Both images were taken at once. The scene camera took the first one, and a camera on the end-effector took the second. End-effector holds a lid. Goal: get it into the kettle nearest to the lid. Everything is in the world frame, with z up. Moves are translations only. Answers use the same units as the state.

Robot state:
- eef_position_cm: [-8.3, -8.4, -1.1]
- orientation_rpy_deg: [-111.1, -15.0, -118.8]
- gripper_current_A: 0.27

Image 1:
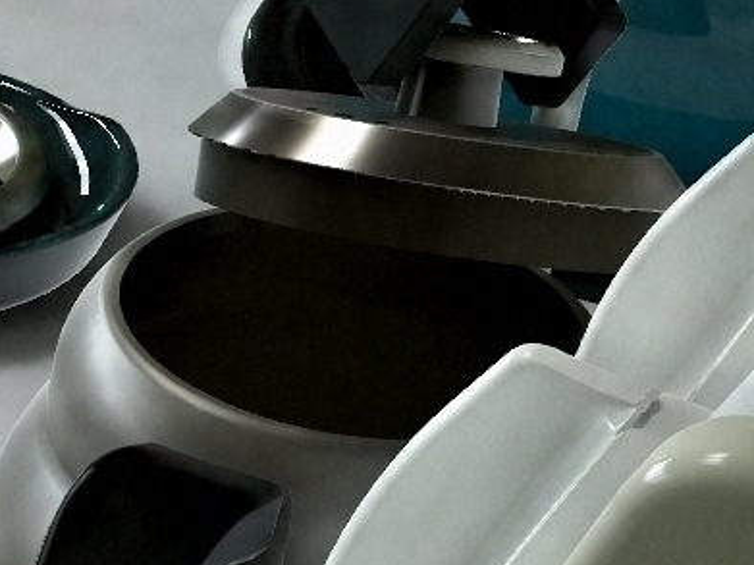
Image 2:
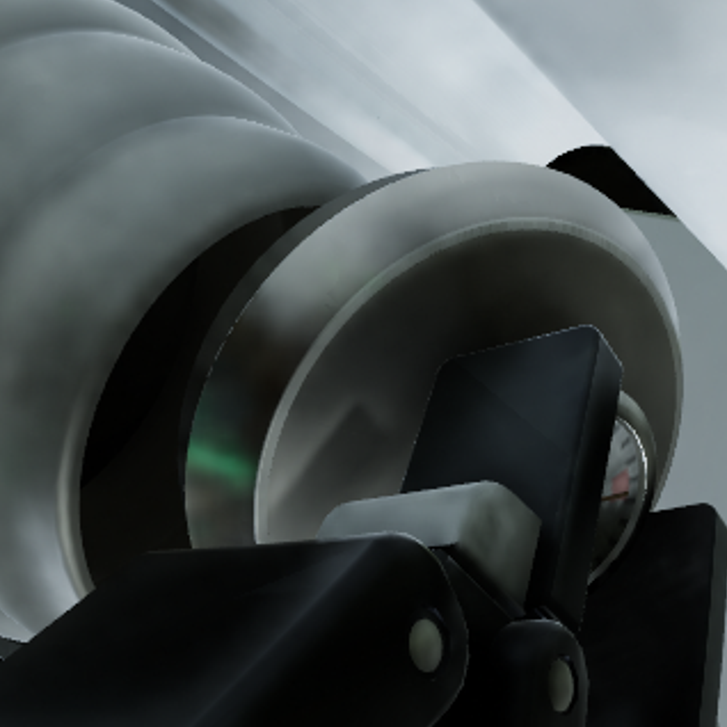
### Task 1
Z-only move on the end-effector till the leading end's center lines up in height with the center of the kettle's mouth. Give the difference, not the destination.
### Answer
[0.0, 0.0, -2.3]
